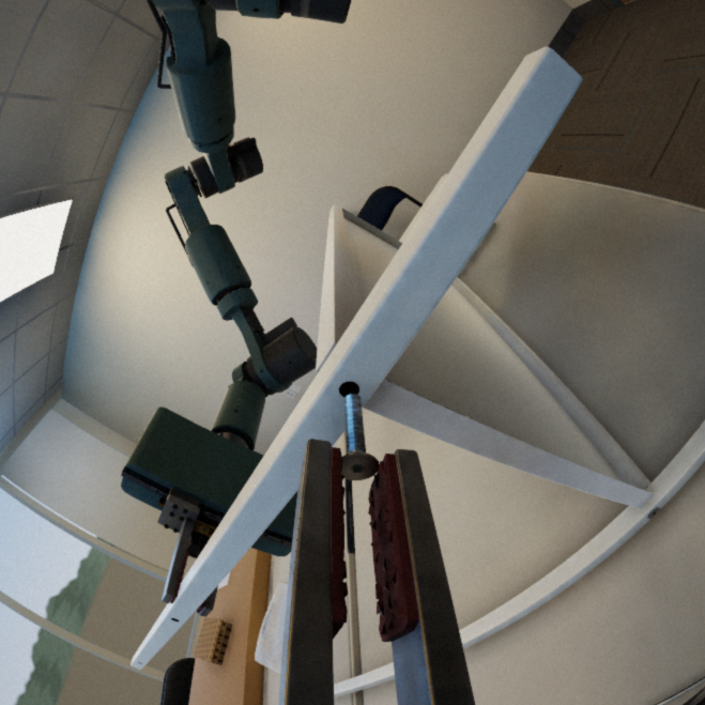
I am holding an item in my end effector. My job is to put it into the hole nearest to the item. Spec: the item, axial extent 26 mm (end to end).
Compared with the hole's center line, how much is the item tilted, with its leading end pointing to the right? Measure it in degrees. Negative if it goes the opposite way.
1

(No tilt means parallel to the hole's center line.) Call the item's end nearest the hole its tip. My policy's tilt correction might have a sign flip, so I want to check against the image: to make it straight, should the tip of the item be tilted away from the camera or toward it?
The tip should be tilted away from the camera.

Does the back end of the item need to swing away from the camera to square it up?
No

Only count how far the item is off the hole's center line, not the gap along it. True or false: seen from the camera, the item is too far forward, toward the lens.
True

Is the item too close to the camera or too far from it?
Too close

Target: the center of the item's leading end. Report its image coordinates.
x=352, y=398

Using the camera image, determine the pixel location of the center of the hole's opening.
x=349, y=389

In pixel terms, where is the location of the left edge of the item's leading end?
x=344, y=399

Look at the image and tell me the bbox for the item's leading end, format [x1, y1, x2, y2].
[344, 392, 360, 404]

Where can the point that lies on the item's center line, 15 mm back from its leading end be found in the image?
x=355, y=436

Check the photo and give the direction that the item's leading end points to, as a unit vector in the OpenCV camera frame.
[-0.06, -0.46, 0.89]

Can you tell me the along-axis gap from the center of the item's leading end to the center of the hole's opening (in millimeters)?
8.7

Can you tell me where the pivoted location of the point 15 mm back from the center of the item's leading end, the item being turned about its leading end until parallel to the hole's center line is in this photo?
x=355, y=431

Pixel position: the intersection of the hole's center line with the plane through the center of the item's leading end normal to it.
x=350, y=406

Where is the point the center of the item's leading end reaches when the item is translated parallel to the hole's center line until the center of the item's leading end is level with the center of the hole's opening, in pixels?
x=351, y=382
